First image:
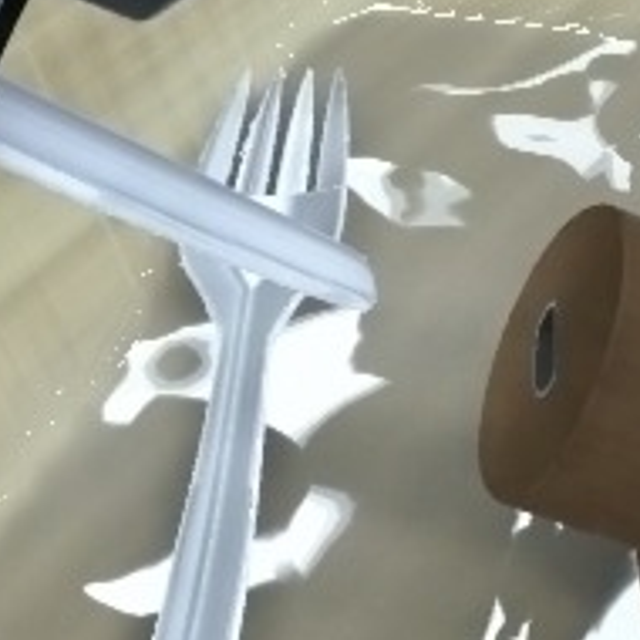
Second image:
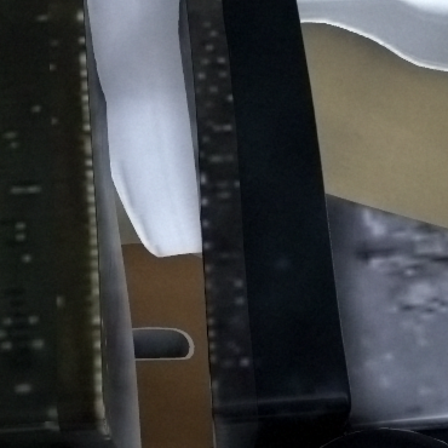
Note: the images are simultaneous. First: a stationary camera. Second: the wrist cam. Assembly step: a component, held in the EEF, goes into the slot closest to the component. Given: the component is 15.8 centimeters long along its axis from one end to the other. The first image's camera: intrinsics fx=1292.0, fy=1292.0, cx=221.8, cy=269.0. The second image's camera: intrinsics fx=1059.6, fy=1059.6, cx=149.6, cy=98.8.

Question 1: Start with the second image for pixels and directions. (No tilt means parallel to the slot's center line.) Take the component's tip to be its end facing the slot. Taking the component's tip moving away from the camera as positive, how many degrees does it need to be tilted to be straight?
-20°
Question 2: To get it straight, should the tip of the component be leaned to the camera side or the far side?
Lean it 20° to the camera side.
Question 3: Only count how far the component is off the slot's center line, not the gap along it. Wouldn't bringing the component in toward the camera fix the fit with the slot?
Yes
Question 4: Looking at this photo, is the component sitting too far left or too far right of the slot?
It's sitting too far right.
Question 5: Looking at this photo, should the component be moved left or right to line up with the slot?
It should be moved left.
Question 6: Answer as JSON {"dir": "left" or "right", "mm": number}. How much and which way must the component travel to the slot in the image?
{"dir": "left", "mm": 2}
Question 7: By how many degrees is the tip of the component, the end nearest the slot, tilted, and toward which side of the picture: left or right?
8° to the right
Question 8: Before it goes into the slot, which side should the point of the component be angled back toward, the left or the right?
It should be angled back toward the left.
